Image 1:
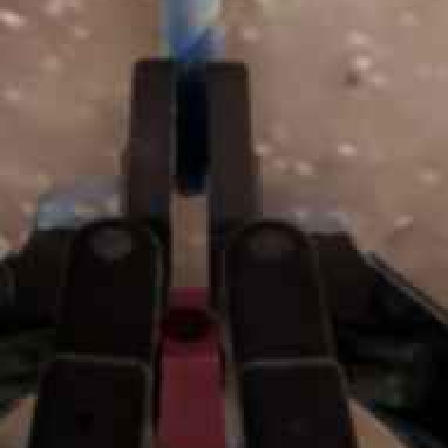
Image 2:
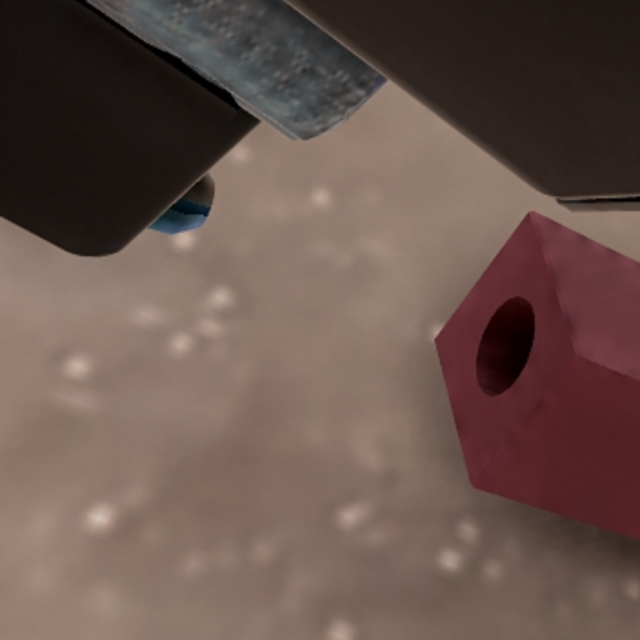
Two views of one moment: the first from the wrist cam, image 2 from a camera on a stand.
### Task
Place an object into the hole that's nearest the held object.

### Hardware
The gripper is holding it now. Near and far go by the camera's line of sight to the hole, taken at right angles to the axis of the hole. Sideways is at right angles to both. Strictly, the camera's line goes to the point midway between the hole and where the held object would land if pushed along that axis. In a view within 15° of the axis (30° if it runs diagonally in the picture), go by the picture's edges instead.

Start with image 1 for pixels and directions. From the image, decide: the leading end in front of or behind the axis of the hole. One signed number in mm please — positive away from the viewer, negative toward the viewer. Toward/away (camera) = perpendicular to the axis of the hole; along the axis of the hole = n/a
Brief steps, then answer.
Image 1: leading end at (190, 192), hole at (185, 324)
Image 2: leading end at (204, 202), hole at (504, 346)
Let g be the gap along the axis, d the offset away from image 1's camera, and s the offset to the right in image 1
s ≈ 0.6 mm
In image 1 it looks 23.3 mm out along the axis: 0.75 g + 0.66 d = 23.3
In image 2 it looks -1.8 mm across the axis (down is positive): 0.74 d - 0.67 s = -1.8
Solving: g = 32.7 mm, d = -1.9 mm
So: -1.9
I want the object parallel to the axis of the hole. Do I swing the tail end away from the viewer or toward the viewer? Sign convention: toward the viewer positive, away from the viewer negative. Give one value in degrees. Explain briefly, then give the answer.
If it were straight, the object would be seen about 55° from end-on
It's seen about 56° from end-on
Its tail end leans 56 - 55 = 1° away from the viewer, so its leading end points toward the viewer
So: 1
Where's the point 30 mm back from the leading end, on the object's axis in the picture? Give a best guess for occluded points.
(191, 37)
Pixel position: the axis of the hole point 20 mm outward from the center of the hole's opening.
(186, 243)
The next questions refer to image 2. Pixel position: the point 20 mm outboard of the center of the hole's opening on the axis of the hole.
(328, 275)
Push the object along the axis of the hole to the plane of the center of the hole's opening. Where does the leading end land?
(514, 330)
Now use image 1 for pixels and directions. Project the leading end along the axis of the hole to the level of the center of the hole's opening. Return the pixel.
(188, 330)
